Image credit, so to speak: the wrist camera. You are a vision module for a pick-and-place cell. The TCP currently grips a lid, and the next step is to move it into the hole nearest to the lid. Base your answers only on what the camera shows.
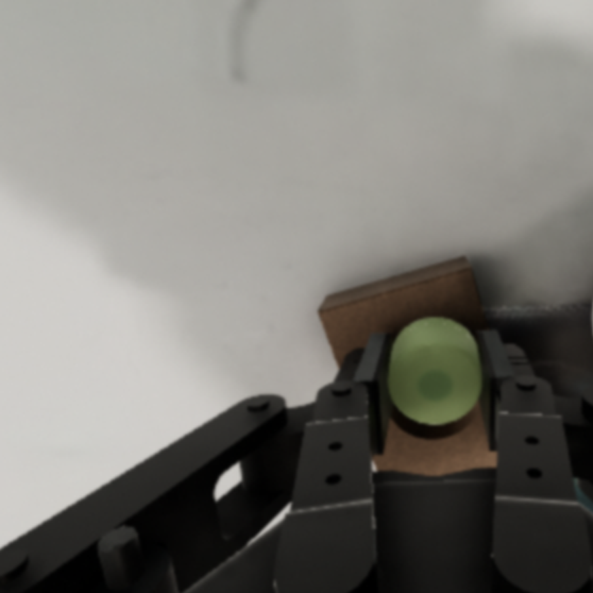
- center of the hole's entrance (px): (433, 396)
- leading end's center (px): (434, 357)
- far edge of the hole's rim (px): (439, 439)
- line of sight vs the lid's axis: 27 deg
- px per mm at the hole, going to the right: 2.8
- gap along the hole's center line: 6 mm
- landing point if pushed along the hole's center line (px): (433, 351)
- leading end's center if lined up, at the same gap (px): (434, 404)
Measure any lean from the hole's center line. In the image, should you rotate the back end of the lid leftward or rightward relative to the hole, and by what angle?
Rightward, 4°
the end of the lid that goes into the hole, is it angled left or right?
right
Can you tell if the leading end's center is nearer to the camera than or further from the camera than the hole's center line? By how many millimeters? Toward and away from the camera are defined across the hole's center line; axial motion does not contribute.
nearer, 17 mm
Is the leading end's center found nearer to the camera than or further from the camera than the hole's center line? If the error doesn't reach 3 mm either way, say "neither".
nearer
